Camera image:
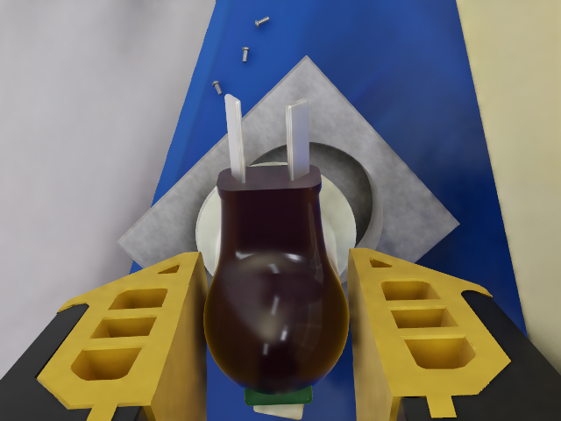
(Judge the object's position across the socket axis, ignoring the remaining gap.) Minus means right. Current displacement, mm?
9.4 mm
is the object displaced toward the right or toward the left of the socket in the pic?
toward the left
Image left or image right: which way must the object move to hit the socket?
Image right
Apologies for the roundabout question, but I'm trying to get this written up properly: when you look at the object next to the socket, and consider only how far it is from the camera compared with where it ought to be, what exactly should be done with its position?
Move it closer to the camera
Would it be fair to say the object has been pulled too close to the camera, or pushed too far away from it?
pushed
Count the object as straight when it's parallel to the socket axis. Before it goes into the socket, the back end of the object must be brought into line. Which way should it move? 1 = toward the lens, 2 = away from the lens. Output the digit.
1
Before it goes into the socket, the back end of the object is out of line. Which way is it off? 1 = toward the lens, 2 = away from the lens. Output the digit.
2
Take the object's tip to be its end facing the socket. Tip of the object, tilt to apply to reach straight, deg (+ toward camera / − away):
-13°
